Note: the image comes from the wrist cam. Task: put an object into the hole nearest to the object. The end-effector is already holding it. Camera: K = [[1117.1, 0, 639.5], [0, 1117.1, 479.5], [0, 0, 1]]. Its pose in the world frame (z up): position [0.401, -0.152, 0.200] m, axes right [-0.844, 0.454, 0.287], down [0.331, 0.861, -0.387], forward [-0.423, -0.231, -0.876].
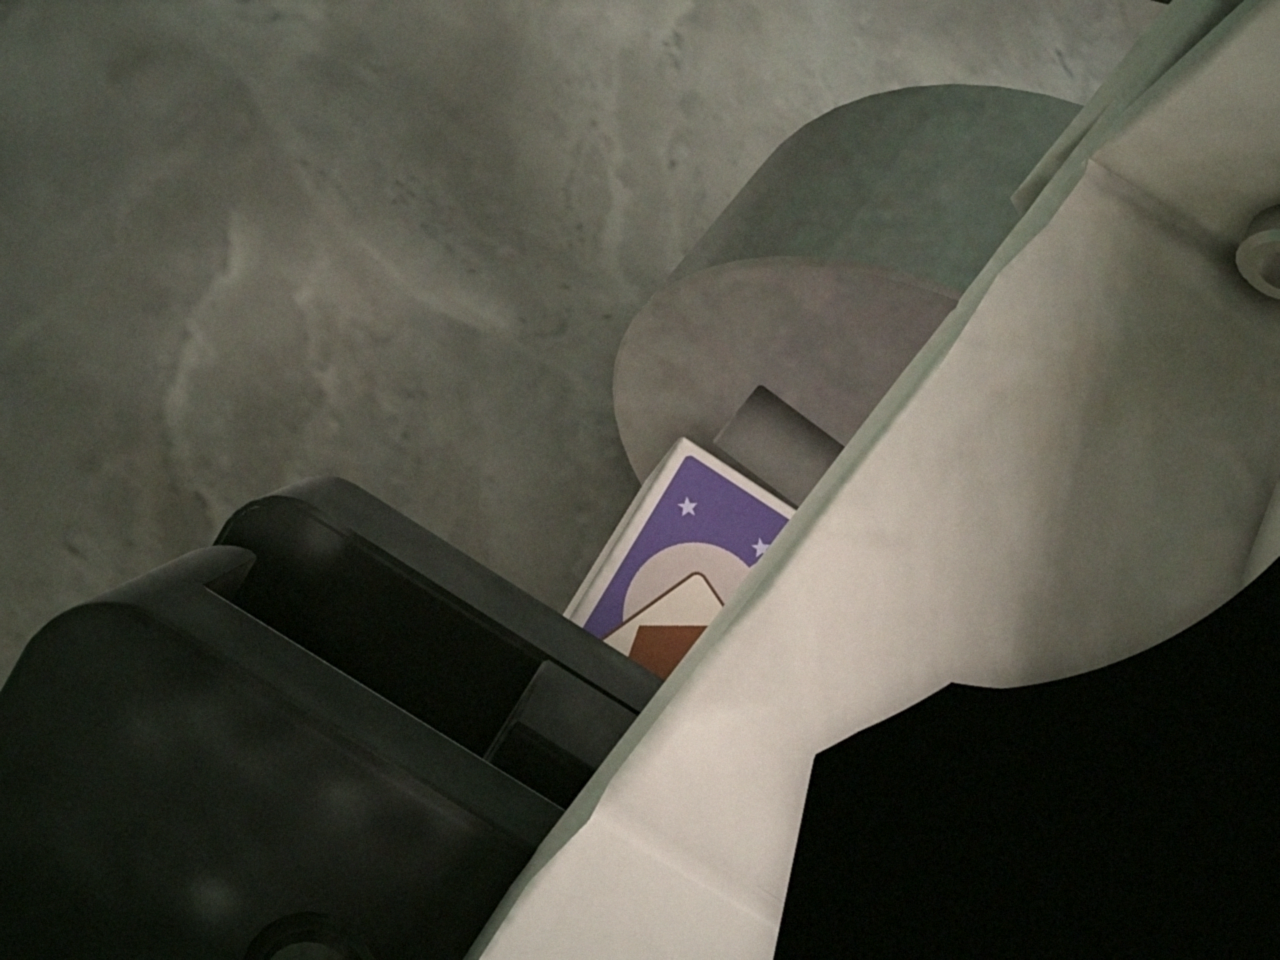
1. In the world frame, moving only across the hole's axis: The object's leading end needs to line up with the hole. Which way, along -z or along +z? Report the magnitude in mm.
+z, 13 mm
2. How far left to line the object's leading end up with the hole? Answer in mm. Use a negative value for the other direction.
-8
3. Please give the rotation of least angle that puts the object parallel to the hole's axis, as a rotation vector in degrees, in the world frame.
[1, -1, -4]
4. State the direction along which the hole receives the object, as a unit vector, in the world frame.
[-0.88, -0.48, 0.00]
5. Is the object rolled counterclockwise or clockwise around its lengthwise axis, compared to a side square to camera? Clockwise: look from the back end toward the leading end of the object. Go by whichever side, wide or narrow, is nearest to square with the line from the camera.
Clockwise
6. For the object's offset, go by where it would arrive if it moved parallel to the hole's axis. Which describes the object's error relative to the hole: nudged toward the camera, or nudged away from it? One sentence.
It's nudged away from the camera.
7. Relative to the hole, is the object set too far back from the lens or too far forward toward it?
Too far back from the lens, 11 mm.
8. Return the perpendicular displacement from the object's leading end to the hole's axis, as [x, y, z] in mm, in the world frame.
[-2.5, 4.6, 12.5]
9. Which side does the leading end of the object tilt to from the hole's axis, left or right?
Left
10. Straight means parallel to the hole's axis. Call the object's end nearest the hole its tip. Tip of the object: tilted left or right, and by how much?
Left by 4°
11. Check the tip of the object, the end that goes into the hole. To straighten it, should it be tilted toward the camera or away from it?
Away from it
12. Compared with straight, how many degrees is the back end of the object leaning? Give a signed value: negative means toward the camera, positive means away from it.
+2°
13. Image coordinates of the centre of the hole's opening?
[889, 530]
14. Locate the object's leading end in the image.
[814, 553]
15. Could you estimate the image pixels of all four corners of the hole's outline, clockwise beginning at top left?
[760, 383], [1087, 628], [1006, 662], [711, 441]
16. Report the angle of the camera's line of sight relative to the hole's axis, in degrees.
56°
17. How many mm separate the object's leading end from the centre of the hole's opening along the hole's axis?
3 mm
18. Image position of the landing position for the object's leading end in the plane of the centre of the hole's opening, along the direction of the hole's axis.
[823, 537]
